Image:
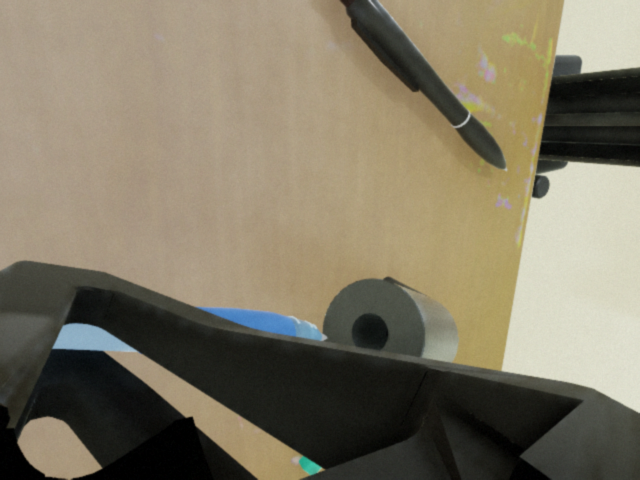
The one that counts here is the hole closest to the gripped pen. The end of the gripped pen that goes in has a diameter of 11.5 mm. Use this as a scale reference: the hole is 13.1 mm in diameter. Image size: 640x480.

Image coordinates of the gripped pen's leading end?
(326, 337)
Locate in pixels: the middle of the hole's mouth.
(369, 333)
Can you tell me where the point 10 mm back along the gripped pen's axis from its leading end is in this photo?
(304, 336)
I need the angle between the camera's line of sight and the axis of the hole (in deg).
23 degrees
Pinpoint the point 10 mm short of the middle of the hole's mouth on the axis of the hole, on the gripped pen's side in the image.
(356, 332)
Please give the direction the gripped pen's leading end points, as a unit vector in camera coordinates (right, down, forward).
[0.63, 0.22, 0.74]
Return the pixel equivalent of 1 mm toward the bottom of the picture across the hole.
3.1
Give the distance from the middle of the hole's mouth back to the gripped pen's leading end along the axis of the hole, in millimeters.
19 mm
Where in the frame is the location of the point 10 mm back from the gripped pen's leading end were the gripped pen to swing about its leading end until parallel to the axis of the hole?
(308, 337)
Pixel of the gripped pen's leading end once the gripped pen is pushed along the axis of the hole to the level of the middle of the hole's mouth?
(352, 338)
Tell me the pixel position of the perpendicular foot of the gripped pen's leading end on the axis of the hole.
(344, 331)
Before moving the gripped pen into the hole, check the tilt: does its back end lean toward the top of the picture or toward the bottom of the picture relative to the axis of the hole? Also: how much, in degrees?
up, 1 degree
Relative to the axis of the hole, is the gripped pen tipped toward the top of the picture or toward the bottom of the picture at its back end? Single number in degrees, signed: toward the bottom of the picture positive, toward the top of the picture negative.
-1
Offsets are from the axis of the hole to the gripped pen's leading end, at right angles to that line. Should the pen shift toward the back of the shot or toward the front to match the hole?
Toward the front
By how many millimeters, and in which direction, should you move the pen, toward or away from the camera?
6 mm toward the camera
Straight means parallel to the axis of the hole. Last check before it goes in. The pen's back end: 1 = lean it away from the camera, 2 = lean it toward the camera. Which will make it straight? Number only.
2
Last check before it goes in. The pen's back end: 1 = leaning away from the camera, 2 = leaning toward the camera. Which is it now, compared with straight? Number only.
1
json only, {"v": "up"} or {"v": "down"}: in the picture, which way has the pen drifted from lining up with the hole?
{"v": "down"}
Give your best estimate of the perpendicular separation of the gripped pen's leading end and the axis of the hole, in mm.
6 mm
